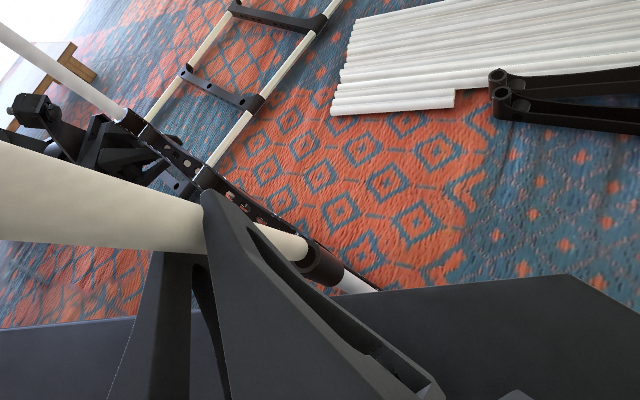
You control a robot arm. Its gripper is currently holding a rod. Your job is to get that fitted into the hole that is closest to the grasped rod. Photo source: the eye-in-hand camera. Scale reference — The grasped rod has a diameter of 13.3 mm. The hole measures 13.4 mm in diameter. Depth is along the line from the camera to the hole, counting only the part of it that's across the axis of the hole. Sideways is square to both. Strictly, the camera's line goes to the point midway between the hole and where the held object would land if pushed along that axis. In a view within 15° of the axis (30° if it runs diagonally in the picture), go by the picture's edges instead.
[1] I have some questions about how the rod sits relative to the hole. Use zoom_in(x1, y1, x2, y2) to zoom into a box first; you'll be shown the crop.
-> zoom_in(230, 190, 330, 290)
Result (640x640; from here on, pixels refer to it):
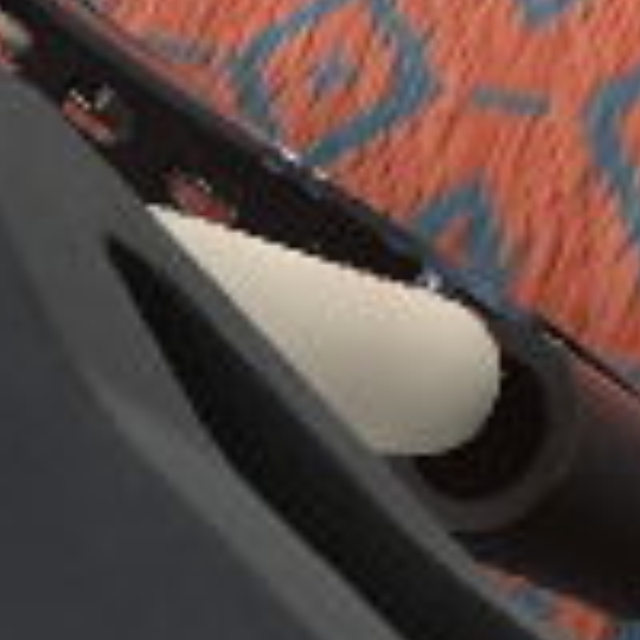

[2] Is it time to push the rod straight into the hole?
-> Not yet. Swing the rod's tail end 6° up in the image and 19° away from the camera, pivoting on its leading end. Move the rod 1.3 mm down in the image and 4.3 mm towards the camera. Then push it straight in.
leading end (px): (424, 374)
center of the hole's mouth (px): (478, 425)
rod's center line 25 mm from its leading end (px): (329, 356)
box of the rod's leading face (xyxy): [350, 297, 499, 453]
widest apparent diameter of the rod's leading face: 158 px
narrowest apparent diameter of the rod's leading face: 148 px
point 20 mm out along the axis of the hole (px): (360, 354)
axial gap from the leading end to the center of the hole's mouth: 4.8 mm
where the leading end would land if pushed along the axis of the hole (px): (451, 391)
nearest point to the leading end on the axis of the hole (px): (452, 409)
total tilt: 20°
